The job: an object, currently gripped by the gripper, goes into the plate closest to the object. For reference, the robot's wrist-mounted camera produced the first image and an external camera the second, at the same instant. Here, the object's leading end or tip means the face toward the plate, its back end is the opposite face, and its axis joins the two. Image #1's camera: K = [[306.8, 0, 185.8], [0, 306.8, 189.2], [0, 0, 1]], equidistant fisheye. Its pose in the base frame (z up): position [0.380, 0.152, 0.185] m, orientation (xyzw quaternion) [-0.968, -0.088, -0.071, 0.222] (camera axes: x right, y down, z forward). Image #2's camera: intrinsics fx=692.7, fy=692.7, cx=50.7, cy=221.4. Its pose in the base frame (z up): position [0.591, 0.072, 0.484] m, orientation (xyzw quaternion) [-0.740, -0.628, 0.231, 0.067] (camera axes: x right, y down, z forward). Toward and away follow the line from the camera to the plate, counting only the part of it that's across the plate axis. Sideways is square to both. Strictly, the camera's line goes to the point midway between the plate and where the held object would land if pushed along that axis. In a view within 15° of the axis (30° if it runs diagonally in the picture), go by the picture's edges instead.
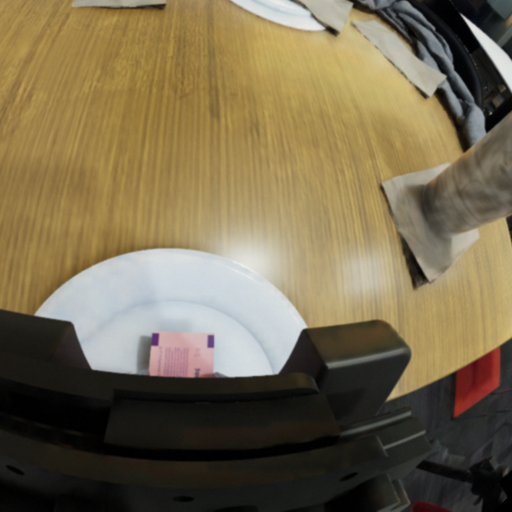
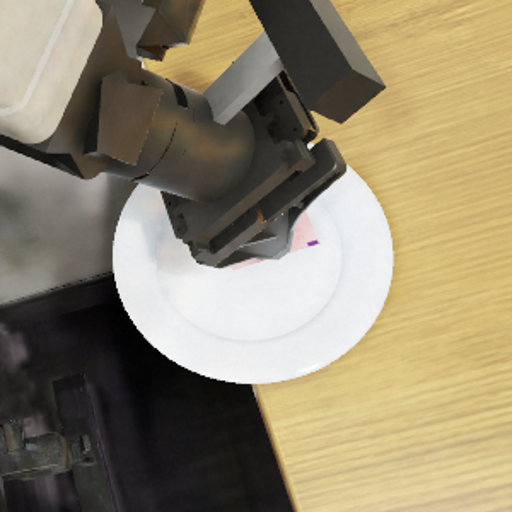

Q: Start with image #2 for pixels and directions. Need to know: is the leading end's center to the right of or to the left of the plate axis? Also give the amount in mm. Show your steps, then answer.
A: Leading end at (267, 238), plate at (246, 247)
Gap along the axis ≈ 7.8 mm
Pushed straight in, it lands at (267, 242)
Its miss has a component of 20.9 px to the right
Scale that way ≈ 1.48 px/mm
Offset = 20.9 / 1.48 = 14.1 mm
So: right, 14.1 mm

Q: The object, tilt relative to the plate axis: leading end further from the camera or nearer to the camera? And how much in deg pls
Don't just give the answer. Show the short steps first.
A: Leading end at (267, 238)
10 mm back along its center line: (266, 230)
If it were straight, that would be at (267, 232)
The difference has a component of 1.9 px further from the camera
At about 1.36 px/mm, that's 1.9 / 1.36 = 1.4 mm
Its back end leans asin(1.4 / 10) = 8° that way, so its leading end points nearer to the camera
So: nearer, 8°

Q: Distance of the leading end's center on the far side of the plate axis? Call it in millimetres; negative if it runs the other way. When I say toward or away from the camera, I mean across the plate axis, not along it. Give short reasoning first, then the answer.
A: Image #2: leading end at (267, 238), plate at (246, 247)
Image #1: leading end at (180, 387), plate at (176, 408)
Let g be the gap along the axis, d the offset away from image #2's camera, and s the offset to the right in image #2
s ≈ 14.1 mm
In image #2 it looks 6.4 mm out along the axis: 0.36 g + 0.93 d - 0.04 s = 6.4
In image #1 it looks -9.6 mm out along the axis: 0.31 g - 0.72 d - 0.62 s = -9.6
Solving: g = 7.7 mm, d = 4.5 mm
So: 4.5

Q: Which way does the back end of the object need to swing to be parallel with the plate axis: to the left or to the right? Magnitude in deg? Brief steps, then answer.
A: Leading end at (267, 238)
10 mm back along its center line: (266, 230)
If it were straight, that would be at (267, 232)
The difference has a component of 0.9 px to the left
At about 1.54 px/mm, that's 0.9 / 1.54 = 0.6 mm
Its back end leans asin(0.6 / 10) = 3° that way, so its leading end points to the right
So: right, 3°

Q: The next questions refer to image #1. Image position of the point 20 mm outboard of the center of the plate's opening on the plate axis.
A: (182, 418)

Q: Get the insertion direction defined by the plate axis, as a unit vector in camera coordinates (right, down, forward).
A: [-0.18, 0.42, 0.89]

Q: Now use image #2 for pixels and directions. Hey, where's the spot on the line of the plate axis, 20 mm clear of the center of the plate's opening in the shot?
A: (245, 237)

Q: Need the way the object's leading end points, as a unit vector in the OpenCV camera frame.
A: [0.30, 0.52, 0.80]

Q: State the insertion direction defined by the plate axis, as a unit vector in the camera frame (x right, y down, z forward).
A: [0.26, 0.39, 0.88]

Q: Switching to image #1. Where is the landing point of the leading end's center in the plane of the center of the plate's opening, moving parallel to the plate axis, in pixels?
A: (178, 384)
